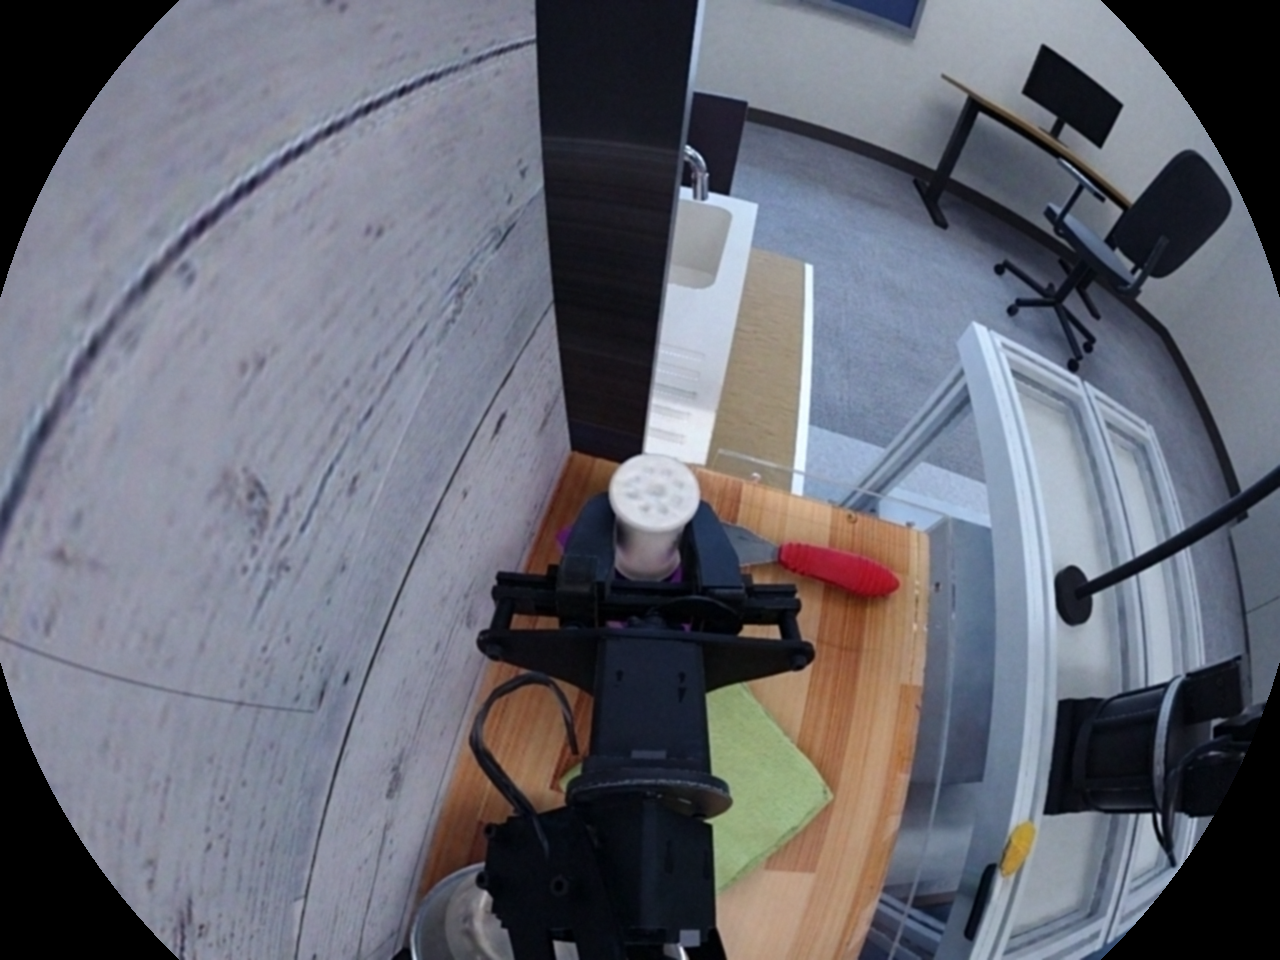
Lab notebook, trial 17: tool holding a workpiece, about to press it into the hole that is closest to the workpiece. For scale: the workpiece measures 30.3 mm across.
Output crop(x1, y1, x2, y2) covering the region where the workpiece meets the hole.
crop(540, 420, 750, 630)
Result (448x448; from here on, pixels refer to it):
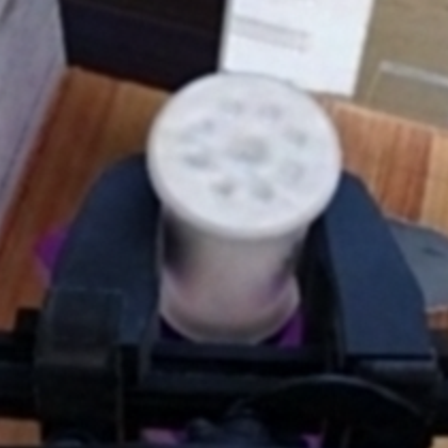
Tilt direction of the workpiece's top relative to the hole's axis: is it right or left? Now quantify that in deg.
left, 2 degrees
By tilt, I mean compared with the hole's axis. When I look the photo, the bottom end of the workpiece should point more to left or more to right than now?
left
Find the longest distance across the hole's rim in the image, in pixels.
153 px
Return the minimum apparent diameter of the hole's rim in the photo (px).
143 px
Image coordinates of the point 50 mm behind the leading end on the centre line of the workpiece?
(244, 150)
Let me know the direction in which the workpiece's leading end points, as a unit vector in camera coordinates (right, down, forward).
[-0.05, 0.53, 0.85]
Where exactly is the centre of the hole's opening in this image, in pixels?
(222, 292)
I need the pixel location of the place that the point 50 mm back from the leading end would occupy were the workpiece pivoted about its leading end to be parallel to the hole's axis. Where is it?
(249, 170)
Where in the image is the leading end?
(225, 278)
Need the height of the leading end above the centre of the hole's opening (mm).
15.5 mm
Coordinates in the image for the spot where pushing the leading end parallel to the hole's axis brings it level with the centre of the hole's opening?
(220, 302)
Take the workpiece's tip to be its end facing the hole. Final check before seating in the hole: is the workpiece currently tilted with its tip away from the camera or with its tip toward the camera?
It is tilted with its tip 4° toward the camera.
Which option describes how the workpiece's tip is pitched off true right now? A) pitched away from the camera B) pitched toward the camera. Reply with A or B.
B
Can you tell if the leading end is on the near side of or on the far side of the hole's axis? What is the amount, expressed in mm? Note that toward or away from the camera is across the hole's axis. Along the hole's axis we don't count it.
near side, 2.3 mm
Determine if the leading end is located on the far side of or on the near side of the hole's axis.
near side
